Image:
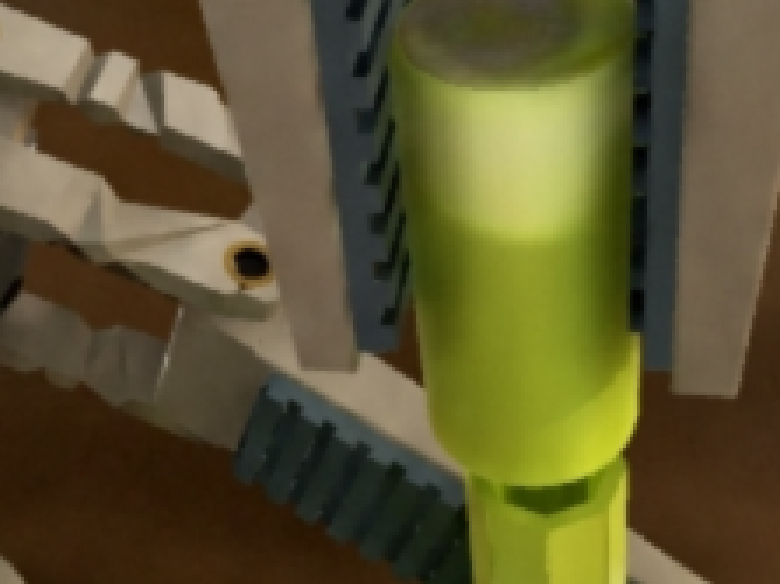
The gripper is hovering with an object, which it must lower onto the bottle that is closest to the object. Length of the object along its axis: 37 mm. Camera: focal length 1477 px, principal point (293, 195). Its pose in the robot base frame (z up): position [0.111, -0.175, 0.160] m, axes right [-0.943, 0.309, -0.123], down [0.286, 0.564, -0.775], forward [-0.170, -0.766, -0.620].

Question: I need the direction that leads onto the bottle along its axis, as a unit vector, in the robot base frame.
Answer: [0.00, 0.00, -1.00]
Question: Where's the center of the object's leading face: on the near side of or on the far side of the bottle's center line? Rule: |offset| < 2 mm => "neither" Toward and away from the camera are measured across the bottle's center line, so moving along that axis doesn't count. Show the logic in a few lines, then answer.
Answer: Lower end at (531, 412), bottle at (544, 464)
Gap along the axis ≈ 2.9 mm
Pushed straight on, it lands at (532, 436)
Its miss has a component of 27.9 px to the far side
Scale that way ≈ 9.4 px/mm
Offset = 27.9 / 9.4 = 3.0 mm
Final answer: Far side
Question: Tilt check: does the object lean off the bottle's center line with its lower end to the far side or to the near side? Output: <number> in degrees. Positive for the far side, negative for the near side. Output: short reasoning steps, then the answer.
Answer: Lower end at (531, 412)
30 mm back along its center line: (517, 108)
If it were straight, that would be at (521, 112)
The difference has a component of 3.9 px to the far side
At about 8.58 px/mm, that's 3.9 / 8.58 = 0.5 mm
Its top leans asin(0.5 / 30) = 1° that way, so its lower end points to the near side
Final answer: -1
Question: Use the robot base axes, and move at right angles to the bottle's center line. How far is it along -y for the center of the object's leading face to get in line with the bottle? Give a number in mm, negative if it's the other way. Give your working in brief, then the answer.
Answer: Move right ≈ 0.9 mm, along [-0.91, 0.41, 0.00]
Move to the far side ≈ -3.0 mm, along [-0.41, -0.91, 0.00]
y: 0.9 × 0.41 + -3.0 × -0.91 = 3.1 mm
Final answer: -3.1
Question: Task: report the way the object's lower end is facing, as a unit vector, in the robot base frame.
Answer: [0.00, 0.02, -1.00]
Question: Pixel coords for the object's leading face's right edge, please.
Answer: (637, 411)
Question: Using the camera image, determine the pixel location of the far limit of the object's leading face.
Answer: (529, 340)
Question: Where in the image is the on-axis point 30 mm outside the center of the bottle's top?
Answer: (536, 172)
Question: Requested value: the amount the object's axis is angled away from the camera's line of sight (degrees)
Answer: 43 degrees
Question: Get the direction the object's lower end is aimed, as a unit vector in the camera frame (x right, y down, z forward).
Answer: [0.13, 0.78, 0.61]
